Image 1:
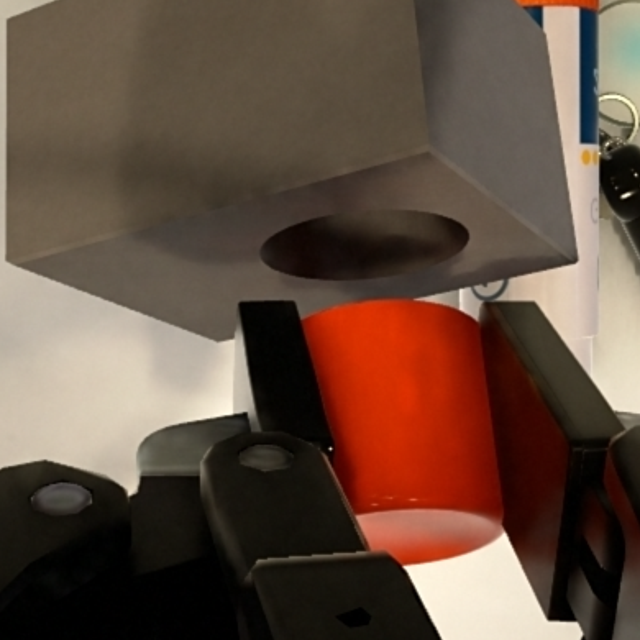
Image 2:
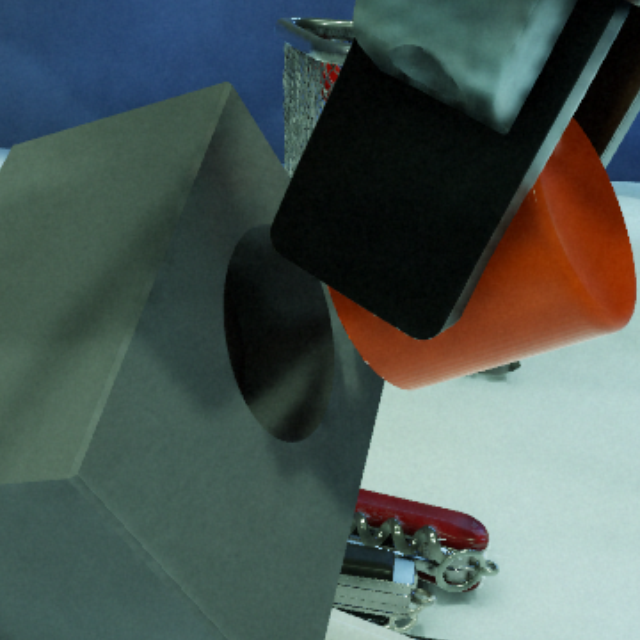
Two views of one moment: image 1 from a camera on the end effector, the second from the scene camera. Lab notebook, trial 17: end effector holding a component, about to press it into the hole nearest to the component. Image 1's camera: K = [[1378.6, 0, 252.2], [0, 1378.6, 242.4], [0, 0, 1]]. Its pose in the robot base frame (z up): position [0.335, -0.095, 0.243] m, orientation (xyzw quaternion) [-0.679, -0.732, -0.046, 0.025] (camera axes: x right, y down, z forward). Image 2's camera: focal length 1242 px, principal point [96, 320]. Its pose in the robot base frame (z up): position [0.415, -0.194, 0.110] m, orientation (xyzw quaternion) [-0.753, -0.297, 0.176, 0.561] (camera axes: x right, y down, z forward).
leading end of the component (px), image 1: [377, 345]
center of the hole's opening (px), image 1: [364, 247]
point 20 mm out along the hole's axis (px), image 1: [377, 393]
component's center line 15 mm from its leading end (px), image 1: [388, 457]
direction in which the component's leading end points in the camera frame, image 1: [-0.05, -0.88, 0.48]
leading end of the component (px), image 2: [381, 281]
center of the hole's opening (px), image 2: [282, 332]
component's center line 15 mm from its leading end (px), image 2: [498, 241]
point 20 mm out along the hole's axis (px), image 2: [431, 309]
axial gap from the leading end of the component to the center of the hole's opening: 14.8 mm
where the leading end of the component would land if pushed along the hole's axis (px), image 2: [273, 299]
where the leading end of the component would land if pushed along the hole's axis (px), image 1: [367, 236]
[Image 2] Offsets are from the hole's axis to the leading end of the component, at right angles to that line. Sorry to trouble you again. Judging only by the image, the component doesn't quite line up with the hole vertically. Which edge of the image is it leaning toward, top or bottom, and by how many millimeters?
Top, 4.3 mm
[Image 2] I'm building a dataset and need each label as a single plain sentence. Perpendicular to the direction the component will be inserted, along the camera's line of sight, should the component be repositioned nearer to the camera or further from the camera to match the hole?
It should be repositioned further from the camera.
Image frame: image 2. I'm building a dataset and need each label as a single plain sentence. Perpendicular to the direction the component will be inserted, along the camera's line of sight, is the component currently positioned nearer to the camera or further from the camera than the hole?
It is positioned nearer to the camera.
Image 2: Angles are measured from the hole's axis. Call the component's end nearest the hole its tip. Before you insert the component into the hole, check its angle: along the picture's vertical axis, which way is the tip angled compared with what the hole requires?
Down
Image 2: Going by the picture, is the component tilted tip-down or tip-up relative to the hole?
tip-down
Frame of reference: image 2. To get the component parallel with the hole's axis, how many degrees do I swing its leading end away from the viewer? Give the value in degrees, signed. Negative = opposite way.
-2.4
